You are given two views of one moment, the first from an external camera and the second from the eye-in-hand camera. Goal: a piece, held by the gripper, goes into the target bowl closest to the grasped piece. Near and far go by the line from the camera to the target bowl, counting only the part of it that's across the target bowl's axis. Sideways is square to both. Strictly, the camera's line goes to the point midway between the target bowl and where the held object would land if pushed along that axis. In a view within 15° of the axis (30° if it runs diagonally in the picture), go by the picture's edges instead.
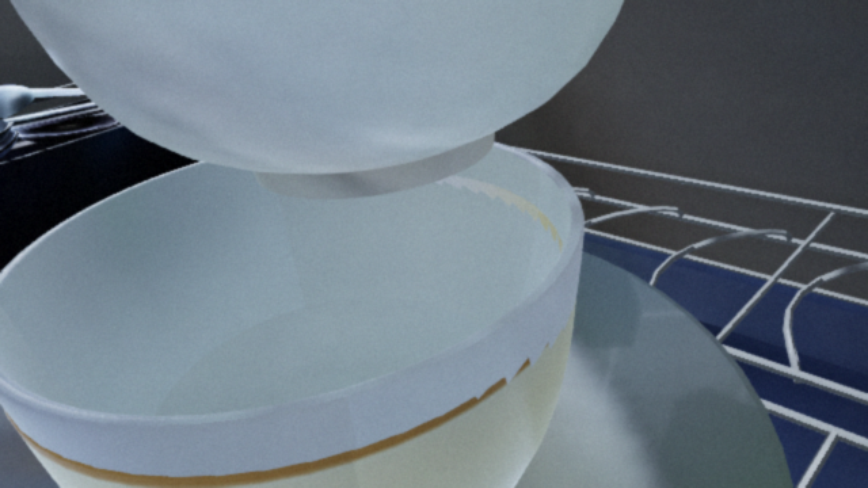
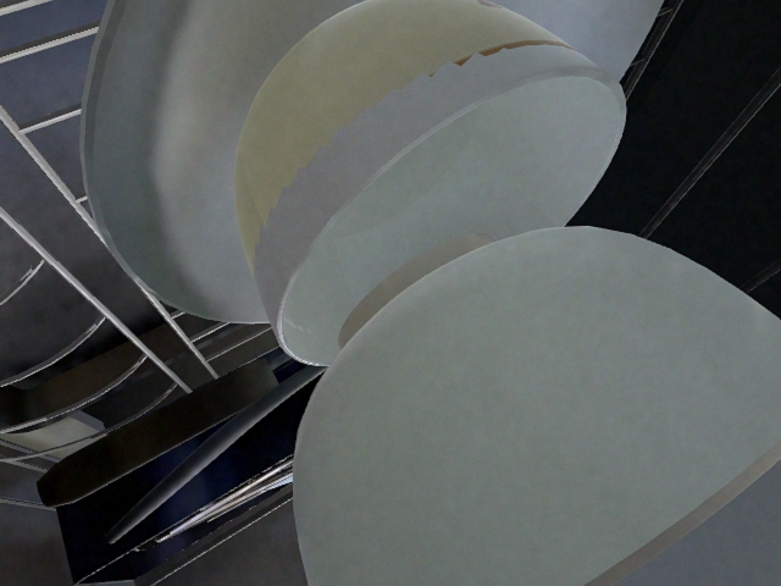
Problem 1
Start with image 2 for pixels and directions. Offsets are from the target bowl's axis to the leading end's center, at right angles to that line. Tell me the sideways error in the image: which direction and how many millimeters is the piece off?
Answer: Left, 16.5 mm

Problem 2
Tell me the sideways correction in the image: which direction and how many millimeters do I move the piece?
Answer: Right, 16.5 mm

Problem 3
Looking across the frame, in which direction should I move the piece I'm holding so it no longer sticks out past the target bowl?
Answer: To the right.

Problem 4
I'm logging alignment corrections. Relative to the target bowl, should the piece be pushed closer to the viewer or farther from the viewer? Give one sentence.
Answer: It should be pushed farther from the viewer.

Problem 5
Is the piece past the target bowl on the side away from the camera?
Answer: No

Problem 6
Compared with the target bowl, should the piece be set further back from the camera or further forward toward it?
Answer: Further back
